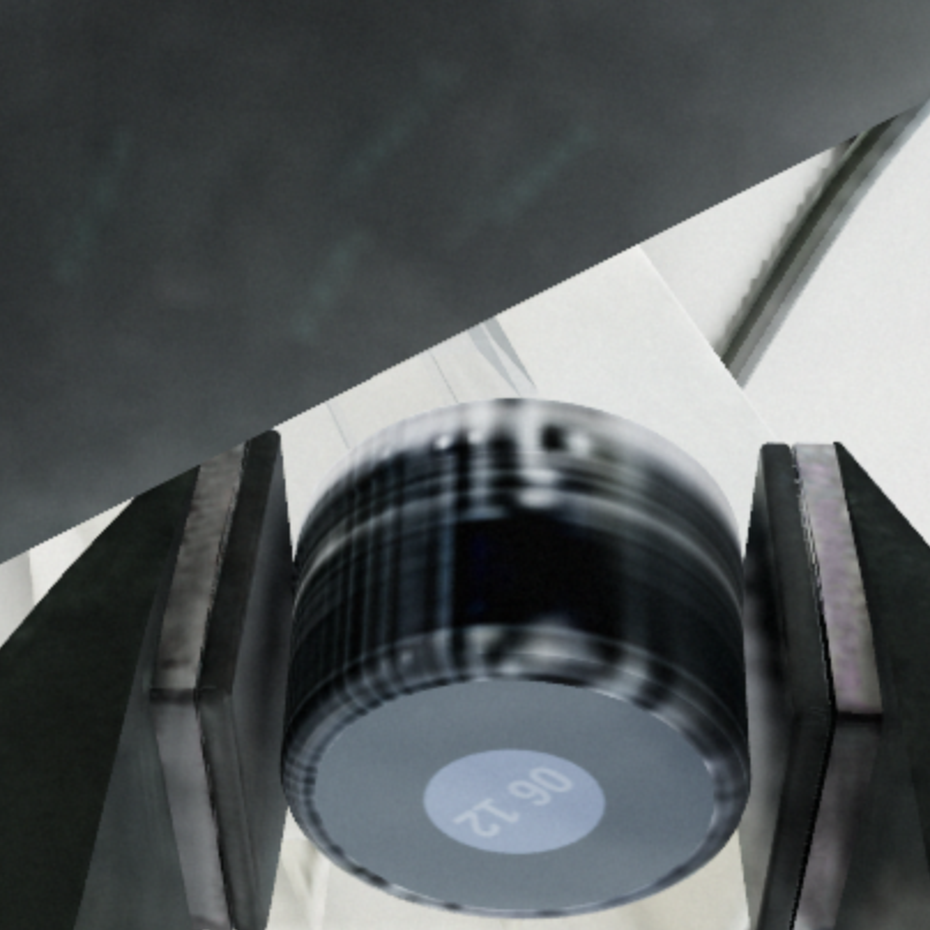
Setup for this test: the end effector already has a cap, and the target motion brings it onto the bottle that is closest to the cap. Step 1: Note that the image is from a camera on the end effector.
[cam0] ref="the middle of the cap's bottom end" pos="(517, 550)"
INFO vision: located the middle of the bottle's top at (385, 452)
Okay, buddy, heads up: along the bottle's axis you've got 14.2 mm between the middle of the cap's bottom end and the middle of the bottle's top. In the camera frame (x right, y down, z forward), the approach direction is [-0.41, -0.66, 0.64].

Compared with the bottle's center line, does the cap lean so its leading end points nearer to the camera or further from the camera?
further
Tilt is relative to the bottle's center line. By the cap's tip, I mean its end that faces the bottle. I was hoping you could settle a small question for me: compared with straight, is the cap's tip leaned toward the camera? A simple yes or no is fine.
No
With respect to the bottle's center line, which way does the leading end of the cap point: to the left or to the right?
right
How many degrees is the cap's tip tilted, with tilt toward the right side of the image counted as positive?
23°
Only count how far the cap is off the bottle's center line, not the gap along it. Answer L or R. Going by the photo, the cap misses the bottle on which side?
R
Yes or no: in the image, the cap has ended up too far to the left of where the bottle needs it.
No
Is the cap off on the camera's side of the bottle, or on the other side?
the camera's side
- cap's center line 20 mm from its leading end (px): (512, 798)
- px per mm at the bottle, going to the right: 12.9
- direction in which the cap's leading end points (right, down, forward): [0.04, -0.61, 0.80]
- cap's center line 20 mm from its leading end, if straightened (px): (648, 796)
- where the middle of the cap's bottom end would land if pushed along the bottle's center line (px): (438, 401)
